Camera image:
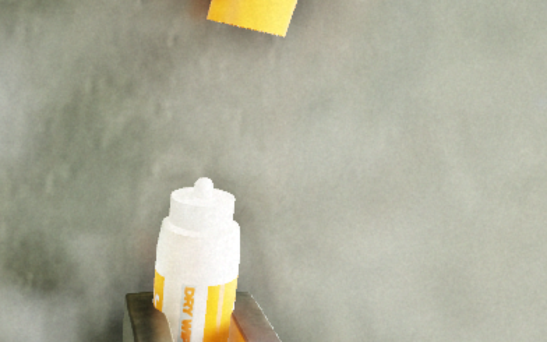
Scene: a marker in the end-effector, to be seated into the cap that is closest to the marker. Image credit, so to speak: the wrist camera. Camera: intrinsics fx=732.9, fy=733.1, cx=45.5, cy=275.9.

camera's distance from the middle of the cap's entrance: 15.7 cm
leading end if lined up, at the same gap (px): x=203, y=170
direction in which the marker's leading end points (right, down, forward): [0.00, -0.91, -0.41]
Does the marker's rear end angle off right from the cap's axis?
yes
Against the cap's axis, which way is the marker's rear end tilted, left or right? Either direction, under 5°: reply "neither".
right
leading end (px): x=204, y=177
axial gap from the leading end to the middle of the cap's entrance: 2.9 cm
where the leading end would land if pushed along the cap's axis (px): x=248, y=28
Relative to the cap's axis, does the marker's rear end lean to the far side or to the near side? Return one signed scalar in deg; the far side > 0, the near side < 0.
6
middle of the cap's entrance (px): x=245, y=27
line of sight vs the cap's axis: 90°
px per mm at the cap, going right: 5.2
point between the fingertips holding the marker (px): x=183, y=329
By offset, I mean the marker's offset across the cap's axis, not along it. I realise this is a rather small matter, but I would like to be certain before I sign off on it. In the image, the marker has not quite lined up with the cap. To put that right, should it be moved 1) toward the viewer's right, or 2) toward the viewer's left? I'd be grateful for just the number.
2
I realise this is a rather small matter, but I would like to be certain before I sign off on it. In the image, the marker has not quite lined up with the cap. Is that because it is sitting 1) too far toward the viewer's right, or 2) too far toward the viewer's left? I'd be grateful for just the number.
1
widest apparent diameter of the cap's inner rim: 72 px
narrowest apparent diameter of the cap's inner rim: 1 px
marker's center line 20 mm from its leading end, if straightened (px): x=177, y=268
